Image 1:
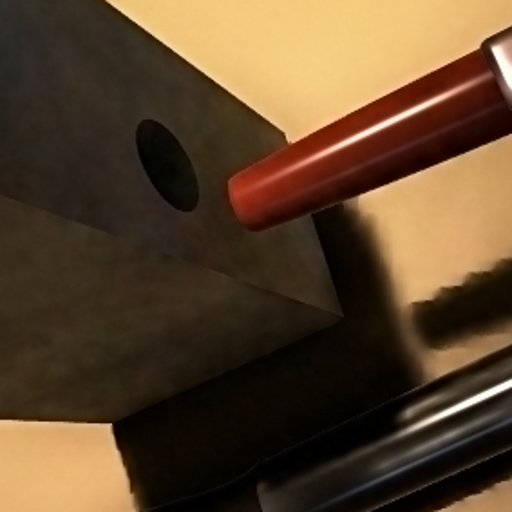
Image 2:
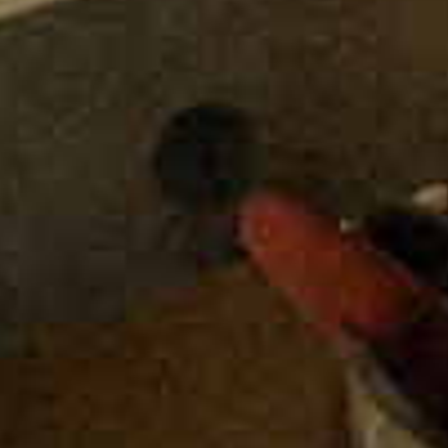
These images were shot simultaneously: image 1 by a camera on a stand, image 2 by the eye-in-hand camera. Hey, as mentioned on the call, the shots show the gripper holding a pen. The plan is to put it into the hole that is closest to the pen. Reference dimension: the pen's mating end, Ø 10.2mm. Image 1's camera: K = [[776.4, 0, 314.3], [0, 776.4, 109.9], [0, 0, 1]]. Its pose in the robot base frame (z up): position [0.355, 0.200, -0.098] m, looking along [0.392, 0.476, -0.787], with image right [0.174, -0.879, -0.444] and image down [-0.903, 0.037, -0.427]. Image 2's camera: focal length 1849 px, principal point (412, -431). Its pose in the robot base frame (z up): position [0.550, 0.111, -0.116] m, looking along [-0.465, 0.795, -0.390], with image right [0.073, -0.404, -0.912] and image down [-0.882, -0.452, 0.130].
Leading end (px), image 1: (241, 206)
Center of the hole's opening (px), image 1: (168, 165)
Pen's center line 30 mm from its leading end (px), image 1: (465, 104)
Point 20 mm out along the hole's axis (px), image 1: (305, 92)
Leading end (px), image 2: (269, 221)
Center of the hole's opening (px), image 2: (204, 158)
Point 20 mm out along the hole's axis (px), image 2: (257, 211)
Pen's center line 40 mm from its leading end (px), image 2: (422, 350)
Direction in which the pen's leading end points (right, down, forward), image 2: [-0.44, 0.00, 0.90]
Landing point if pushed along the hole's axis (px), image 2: (253, 205)
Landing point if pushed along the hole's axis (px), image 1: (201, 226)
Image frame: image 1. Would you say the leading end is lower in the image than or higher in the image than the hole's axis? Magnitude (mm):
Lower, 8.8 mm
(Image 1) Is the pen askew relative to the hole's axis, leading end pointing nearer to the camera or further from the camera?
Nearer
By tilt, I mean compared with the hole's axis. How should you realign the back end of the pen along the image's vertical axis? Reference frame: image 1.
Tilt it up
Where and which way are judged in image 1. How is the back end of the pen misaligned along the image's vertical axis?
Tilted down
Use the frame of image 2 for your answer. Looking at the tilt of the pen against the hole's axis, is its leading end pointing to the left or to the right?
Left
